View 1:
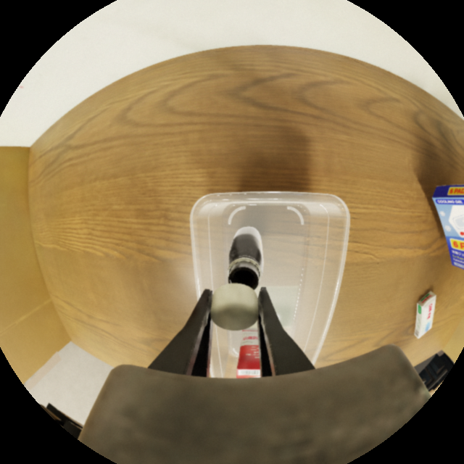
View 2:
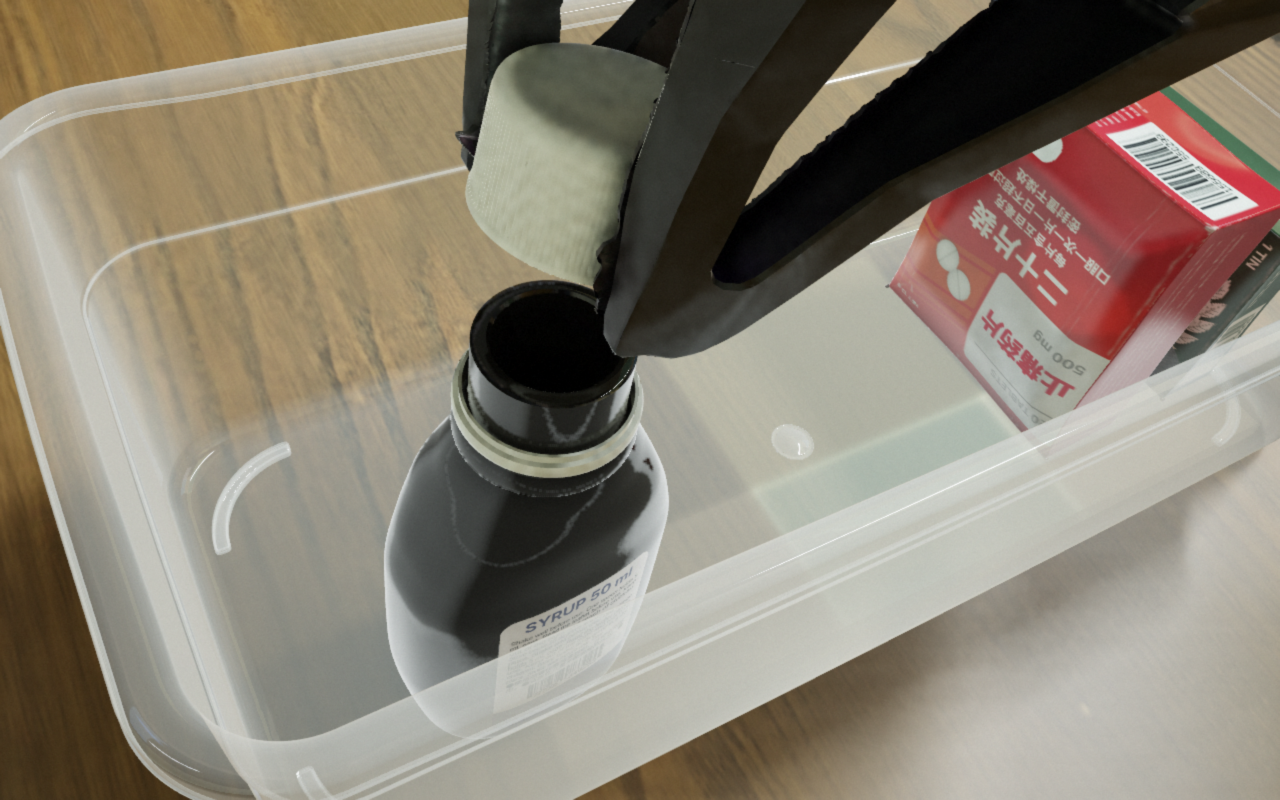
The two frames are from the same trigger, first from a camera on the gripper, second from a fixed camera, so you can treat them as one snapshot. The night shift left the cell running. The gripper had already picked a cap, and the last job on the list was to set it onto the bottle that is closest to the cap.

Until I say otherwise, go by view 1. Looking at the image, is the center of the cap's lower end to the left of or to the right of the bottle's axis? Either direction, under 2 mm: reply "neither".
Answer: Left
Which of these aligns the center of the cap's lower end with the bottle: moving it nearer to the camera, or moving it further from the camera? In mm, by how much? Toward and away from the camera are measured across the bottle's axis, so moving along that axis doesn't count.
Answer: Nearer, 0.5 mm
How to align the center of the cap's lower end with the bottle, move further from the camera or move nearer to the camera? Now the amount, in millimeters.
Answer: Nearer, 0.5 mm
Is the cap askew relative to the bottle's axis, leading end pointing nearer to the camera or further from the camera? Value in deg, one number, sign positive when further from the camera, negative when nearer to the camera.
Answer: -11
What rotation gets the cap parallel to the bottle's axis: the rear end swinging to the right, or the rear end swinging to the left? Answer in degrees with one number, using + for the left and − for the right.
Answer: 8
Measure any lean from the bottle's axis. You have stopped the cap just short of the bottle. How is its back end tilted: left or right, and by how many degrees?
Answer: Right, 8°
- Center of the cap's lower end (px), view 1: x=234, y=299
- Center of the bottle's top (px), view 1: x=243, y=281
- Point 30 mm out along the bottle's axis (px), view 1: x=239, y=302
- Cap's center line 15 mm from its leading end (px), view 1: x=234, y=317
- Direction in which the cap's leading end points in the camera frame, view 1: [0.03, -0.41, 0.91]
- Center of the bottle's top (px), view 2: x=555, y=338
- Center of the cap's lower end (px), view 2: x=585, y=216
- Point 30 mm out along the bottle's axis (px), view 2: x=576, y=178
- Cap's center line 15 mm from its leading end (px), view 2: x=617, y=106
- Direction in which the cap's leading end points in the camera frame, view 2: [-0.27, 0.73, 0.63]
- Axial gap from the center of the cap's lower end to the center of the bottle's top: 26.7 mm
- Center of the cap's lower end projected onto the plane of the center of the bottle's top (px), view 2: x=565, y=355
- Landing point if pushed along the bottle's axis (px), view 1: x=239, y=281
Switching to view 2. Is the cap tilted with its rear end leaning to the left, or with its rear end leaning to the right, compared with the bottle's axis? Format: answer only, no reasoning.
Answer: Right
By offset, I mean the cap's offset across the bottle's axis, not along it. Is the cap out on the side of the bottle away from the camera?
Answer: No
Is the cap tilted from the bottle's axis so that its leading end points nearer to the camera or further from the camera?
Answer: Nearer
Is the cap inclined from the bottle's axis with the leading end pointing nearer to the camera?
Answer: Yes
